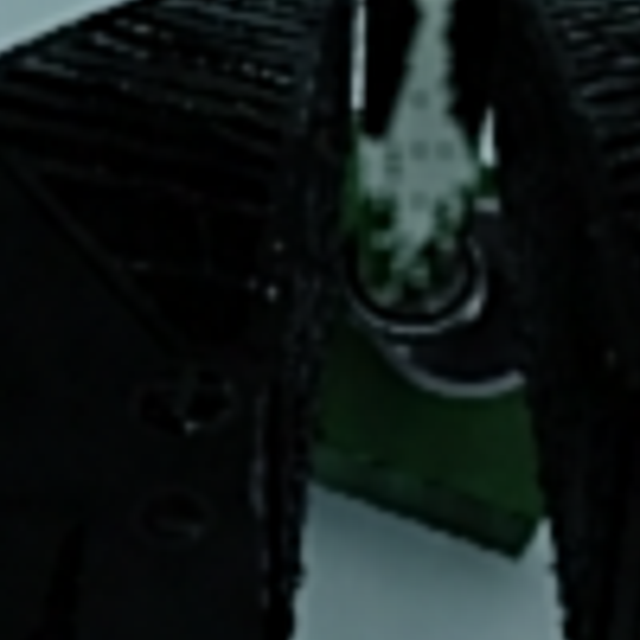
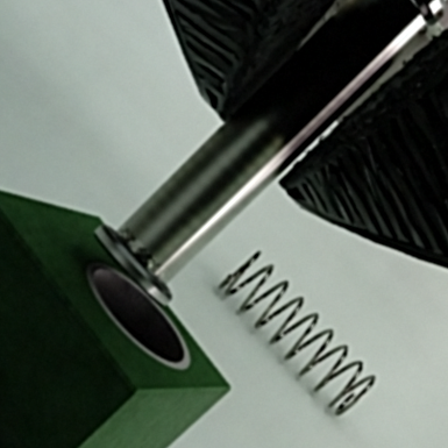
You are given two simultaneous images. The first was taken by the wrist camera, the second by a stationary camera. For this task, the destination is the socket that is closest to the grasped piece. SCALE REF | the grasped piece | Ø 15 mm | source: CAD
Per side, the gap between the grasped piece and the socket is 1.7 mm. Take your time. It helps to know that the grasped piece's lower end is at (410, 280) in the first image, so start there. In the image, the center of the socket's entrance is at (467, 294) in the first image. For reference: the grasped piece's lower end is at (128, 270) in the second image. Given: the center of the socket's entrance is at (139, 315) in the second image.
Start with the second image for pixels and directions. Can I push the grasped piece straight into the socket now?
No. Swing the grasped piece's rear end 12° nearer to the camera, pivoting on its leading end. Shift the grasped piece 5.8 mm to the right. Then push it straight in.
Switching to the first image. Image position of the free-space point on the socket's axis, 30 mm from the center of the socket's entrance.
(487, 195)
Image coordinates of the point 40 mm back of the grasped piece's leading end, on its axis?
(429, 38)
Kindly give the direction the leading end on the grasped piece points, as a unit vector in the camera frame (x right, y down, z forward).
[-0.04, 0.57, 0.82]
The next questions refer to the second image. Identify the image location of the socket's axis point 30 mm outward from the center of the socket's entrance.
(285, 170)
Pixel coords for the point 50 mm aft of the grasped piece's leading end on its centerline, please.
(384, 19)
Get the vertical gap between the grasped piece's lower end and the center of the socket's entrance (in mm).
3.5 mm
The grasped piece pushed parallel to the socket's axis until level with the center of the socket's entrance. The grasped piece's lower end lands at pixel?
(112, 286)
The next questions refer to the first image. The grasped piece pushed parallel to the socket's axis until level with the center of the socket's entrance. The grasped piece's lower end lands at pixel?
(410, 290)
